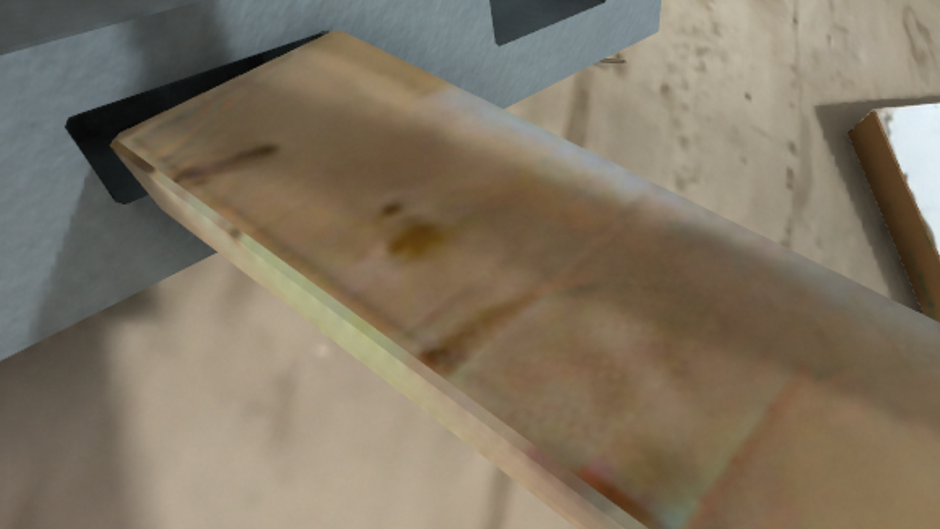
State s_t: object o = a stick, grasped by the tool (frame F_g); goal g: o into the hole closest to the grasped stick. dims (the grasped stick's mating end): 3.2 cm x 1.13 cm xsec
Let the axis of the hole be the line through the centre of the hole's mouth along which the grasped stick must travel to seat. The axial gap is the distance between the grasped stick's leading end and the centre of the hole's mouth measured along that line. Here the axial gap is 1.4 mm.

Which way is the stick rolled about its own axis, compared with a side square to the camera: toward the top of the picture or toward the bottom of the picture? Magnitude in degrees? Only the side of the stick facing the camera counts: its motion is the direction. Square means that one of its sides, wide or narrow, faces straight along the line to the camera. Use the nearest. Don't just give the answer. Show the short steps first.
Across its leading end, its midline runs from (130, 177) to (351, 63)
Square to the camera, that would run from (183, 220) to (316, 12)
So it's rolled about 32° toward the top of the picture
So: 32° up

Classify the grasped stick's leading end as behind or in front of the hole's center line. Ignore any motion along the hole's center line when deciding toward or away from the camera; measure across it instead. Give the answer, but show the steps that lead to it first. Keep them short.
Leading end at (250, 115), hole at (225, 115)
Gap along the axis ≈ 1.4 mm
Pushed straight in, it lands at (244, 111)
Its miss has a component of 14.3 px away from the viewer
Scale that way ≈ 7.6 px/mm
Offset = 14.3 / 7.6 = 1.9 mm
So: Behind

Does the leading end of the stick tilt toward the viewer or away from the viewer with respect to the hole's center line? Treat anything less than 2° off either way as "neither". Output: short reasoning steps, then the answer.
If it were straight, the stick would be seen about 34° from end-on
It's seen about 35° from end-on
Its rear end leans 35 - 34 = 1° away from the viewer, so its leading end points toward the viewer
So: neither

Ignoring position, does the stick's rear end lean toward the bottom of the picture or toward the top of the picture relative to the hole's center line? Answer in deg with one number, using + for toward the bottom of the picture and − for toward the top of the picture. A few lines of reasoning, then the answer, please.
Leading end at (250, 115)
50 mm back along its center line: (537, 289)
If it were straight, that would be at (536, 284)
The difference has a component of 3.3 px toward the bottom of the picture
At about 10.08 px/mm, that's 3.3 / 10.08 = 0.3 mm
Its rear end leans asin(0.3 / 50) = 0° that way
So: 0

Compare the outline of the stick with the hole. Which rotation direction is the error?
Counterclockwise
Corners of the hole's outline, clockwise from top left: (62, 119), (325, 31), (345, 112), (113, 210)
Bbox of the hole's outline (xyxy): [62, 31, 345, 210]
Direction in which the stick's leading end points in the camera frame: [-0.79, -0.46, 0.41]
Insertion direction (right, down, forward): [-0.79, -0.45, 0.42]
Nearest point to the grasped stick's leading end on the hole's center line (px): (231, 119)
